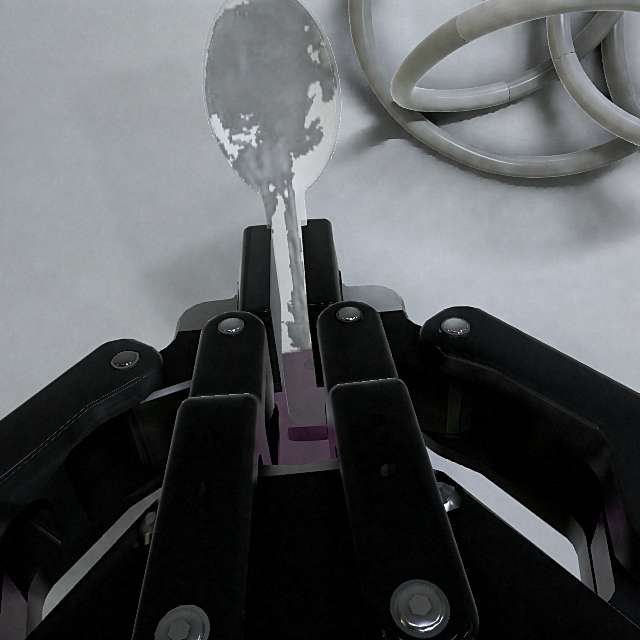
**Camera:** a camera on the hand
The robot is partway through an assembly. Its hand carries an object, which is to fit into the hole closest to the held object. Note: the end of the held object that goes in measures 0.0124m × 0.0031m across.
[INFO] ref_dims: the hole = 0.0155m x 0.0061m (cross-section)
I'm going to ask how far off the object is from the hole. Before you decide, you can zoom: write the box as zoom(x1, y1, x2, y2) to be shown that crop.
zoom(230, 280, 440, 490)
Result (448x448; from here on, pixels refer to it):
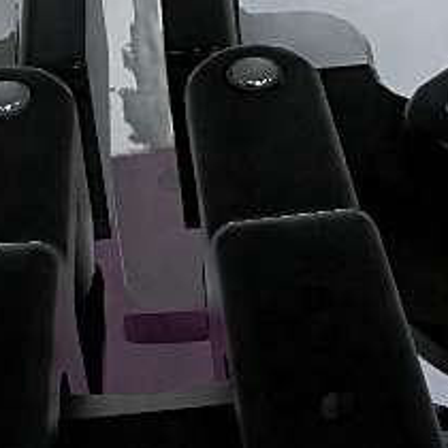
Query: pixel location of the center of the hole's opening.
(175, 327)
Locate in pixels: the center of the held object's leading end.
(172, 305)
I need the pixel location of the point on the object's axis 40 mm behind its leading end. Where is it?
(147, 84)
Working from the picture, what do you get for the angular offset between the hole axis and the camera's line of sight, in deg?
43°
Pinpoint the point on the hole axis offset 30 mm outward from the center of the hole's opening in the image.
(157, 172)
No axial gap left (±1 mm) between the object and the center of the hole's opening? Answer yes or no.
no
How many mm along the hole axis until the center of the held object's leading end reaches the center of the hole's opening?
6.8 mm
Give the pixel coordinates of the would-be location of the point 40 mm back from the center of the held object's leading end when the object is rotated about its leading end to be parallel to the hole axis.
(146, 81)
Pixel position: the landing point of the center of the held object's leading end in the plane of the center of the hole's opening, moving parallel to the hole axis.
(176, 338)
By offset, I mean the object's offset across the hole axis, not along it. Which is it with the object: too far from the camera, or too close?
Too close to the camera, 2.2 mm.
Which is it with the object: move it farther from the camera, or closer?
Move it farther from the camera, 2.2 mm.
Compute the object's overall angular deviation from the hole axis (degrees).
1°
